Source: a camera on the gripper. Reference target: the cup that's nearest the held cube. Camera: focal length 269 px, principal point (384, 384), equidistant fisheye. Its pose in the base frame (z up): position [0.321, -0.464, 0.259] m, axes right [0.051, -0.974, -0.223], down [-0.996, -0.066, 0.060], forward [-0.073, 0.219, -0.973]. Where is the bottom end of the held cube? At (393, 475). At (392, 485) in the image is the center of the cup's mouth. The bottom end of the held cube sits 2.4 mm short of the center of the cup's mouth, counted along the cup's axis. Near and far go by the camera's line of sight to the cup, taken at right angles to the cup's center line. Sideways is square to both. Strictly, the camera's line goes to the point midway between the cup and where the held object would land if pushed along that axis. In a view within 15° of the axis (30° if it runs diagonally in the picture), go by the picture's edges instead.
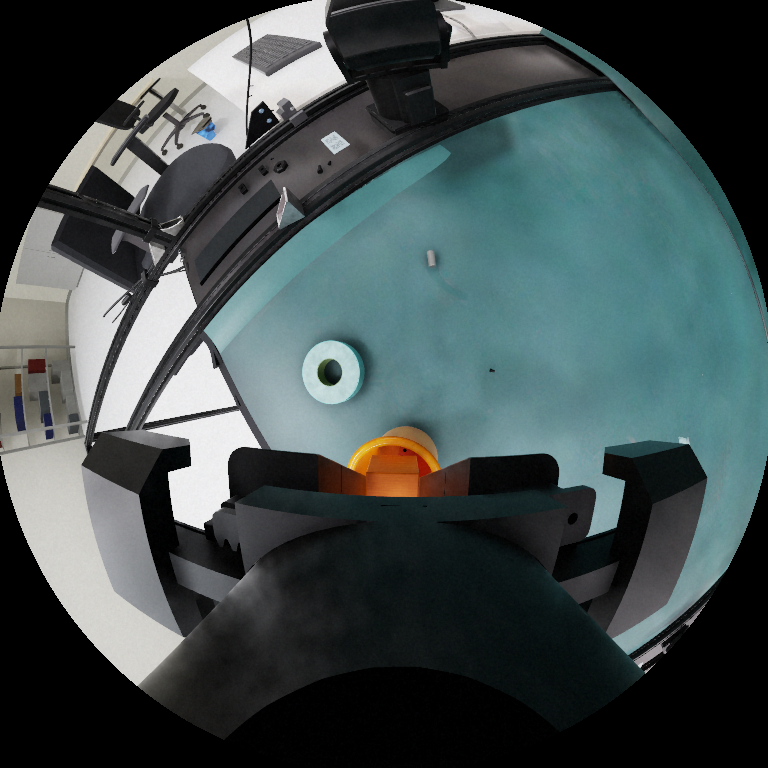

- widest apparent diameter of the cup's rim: 85 px
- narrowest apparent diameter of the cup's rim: 74 px
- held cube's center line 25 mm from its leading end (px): (392, 495)
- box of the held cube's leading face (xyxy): [371, 454, 416, 494]
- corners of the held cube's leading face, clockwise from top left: (371, 454), (416, 455), (414, 494), (371, 493)
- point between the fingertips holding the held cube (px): (395, 486)
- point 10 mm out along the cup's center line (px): (389, 492)
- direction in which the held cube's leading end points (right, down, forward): [0.06, -0.09, 0.99]
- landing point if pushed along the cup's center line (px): (394, 473)
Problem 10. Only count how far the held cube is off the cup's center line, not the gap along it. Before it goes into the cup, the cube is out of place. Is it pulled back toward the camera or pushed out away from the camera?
Pulled back
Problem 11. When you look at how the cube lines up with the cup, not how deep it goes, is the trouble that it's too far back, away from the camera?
No
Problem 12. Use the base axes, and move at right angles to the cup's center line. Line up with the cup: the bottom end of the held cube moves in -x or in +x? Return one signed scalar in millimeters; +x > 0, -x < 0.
-7.7
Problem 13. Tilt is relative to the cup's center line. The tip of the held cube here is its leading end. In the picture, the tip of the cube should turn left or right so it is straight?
right
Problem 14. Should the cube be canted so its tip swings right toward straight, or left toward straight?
Right
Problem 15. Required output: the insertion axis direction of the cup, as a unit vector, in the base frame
[0.00, 0.00, -1.00]
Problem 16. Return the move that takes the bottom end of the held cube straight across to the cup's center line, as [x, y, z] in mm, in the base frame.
[-7.7, 0.4, 0.0]
